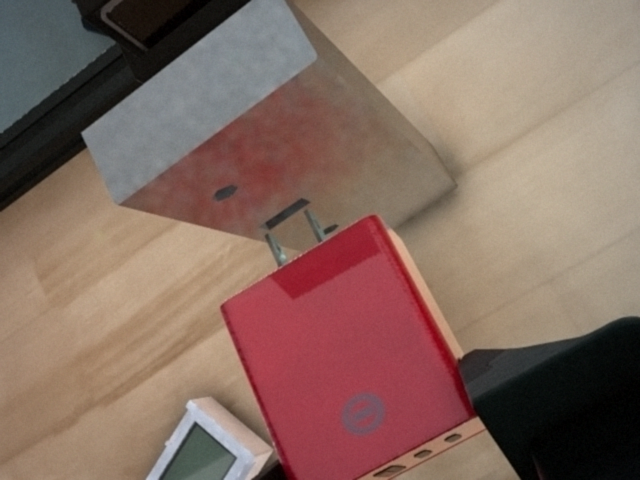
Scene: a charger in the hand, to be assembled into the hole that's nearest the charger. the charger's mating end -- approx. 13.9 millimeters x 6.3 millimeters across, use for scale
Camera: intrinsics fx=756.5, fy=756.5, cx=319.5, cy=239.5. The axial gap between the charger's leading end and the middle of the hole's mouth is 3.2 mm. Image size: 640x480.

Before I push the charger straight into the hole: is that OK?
Not yet. Tilt the charger's rear end 3° right and 9° away from the camera, pivoting on its leading end. Twist it 4° counterclockwise, as seen from its rear end. Then push it straight in.

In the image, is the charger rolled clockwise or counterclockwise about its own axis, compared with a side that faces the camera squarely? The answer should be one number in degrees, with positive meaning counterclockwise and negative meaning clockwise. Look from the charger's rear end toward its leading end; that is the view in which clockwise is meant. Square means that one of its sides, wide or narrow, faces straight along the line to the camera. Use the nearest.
14

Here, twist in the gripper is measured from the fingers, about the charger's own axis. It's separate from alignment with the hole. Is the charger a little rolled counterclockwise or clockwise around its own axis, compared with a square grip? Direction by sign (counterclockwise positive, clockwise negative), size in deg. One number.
-2
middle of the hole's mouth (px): (285, 214)
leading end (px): (289, 224)
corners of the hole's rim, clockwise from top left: (258, 227), (301, 197), (311, 201), (269, 230)
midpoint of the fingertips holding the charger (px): (384, 412)
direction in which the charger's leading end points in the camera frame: [-0.40, -0.81, 0.43]
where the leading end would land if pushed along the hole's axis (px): (284, 214)
